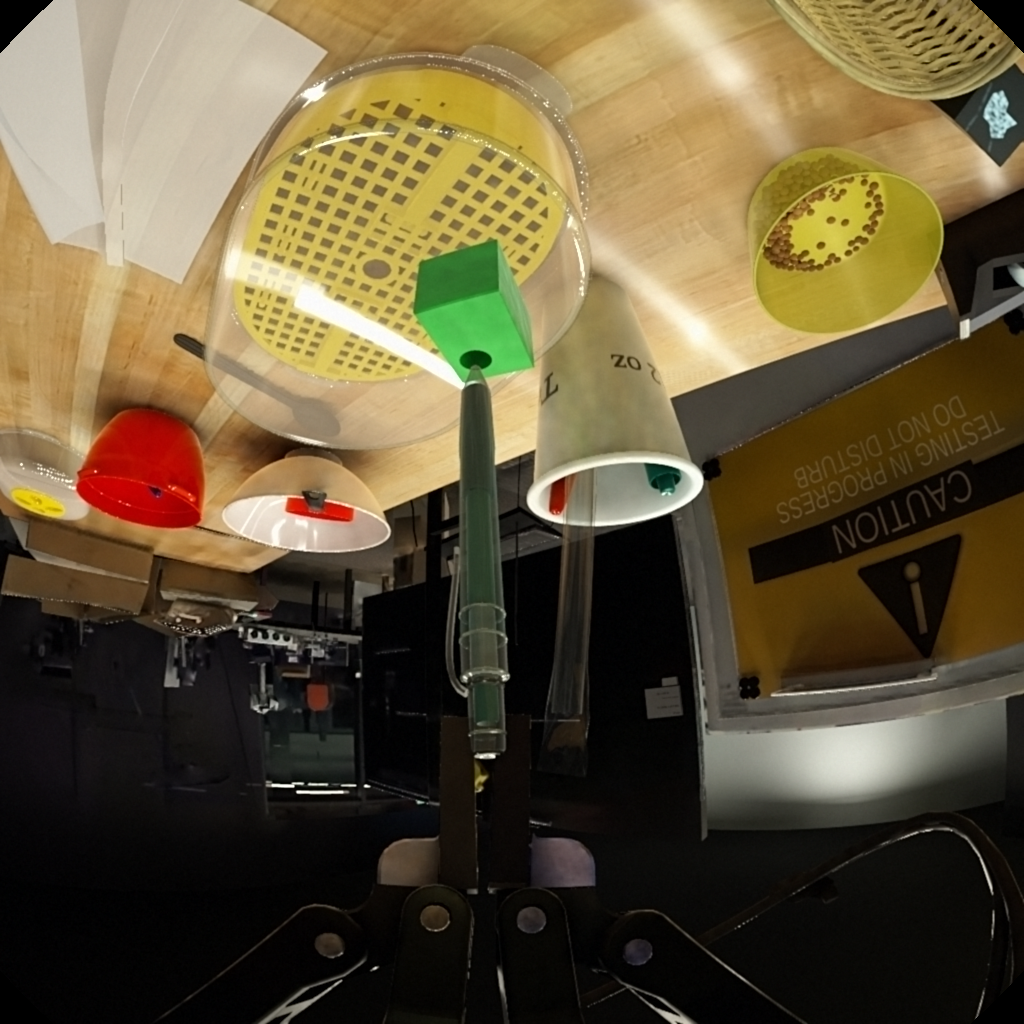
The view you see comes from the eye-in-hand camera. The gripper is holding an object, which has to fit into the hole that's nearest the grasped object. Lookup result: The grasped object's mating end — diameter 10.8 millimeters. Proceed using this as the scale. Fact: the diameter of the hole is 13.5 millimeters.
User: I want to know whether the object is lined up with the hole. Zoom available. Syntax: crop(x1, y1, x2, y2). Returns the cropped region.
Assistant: crop(350, 260, 560, 470)
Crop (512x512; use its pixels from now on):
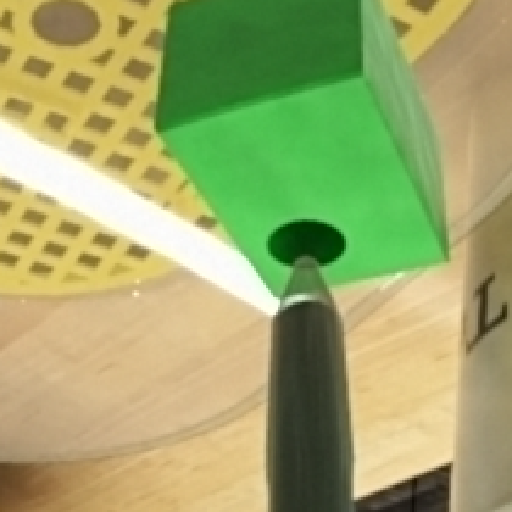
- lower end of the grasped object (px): (306, 261)
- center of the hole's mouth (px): (306, 244)
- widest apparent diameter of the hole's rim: 80 px
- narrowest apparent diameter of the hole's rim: 49 px
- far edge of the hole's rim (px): (306, 268)
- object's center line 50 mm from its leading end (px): (309, 472)
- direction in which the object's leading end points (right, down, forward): [-0.07, -0.76, 0.65]
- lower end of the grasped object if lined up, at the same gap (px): (306, 292)
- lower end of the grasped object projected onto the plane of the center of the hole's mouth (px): (306, 213)
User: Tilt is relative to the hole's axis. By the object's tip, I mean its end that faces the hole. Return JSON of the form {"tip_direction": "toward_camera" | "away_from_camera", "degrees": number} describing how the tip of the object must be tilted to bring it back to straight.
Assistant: {"tip_direction": "toward_camera", "degrees": 21}
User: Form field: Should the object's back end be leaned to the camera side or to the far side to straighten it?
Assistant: The back end should be leaned 21° to the far side.
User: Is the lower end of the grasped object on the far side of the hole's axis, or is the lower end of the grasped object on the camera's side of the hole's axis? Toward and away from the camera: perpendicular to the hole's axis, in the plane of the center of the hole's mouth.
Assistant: camera's side
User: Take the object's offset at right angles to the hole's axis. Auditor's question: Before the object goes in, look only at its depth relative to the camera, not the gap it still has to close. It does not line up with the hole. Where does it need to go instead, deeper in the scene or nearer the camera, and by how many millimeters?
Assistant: Deeper in the scene, 8.3 mm
